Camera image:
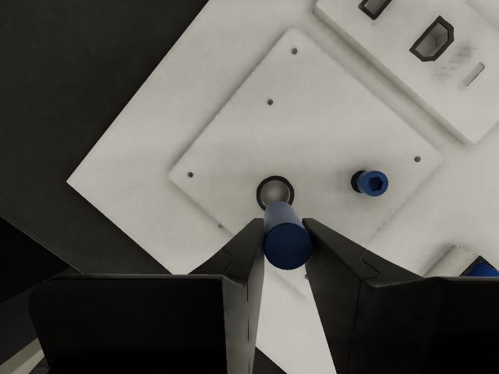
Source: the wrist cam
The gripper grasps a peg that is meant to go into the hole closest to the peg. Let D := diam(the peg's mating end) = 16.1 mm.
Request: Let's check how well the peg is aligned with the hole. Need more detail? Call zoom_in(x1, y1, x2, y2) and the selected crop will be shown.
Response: zoom_in(230, 150, 350, 270)
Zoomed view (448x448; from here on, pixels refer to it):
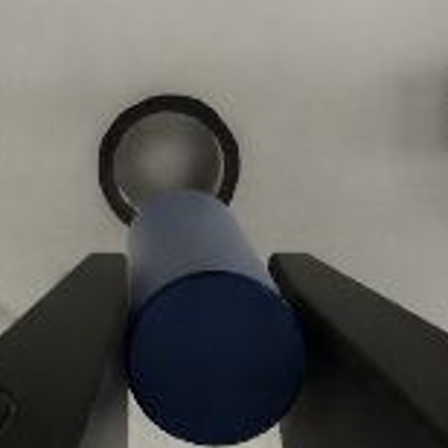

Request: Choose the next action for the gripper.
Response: Move the peg 2 mm left and 9 mm up in the image. Then push it straight in.

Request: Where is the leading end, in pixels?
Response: [184, 246]

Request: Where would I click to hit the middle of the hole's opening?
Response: [168, 167]

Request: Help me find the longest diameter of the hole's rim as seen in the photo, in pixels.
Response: 112

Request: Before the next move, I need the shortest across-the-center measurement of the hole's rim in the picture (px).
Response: 110

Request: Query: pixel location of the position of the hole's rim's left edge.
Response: [112, 167]

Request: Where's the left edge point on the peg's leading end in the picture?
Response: [125, 246]

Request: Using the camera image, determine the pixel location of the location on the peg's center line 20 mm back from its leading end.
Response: [193, 280]

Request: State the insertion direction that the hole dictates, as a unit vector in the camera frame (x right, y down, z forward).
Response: [0.06, -0.07, 1.00]

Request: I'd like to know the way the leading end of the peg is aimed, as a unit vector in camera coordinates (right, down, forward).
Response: [0.06, -0.09, 0.99]

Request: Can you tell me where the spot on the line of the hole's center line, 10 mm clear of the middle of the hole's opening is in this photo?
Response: [171, 174]

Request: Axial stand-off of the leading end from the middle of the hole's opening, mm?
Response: Can't tell exactly when looking along the axis: probably 15 to 32 mm. A look from the side would help.

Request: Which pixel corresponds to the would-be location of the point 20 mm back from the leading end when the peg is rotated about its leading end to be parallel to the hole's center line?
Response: [193, 277]

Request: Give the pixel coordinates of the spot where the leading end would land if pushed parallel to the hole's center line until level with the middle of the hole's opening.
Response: [178, 225]
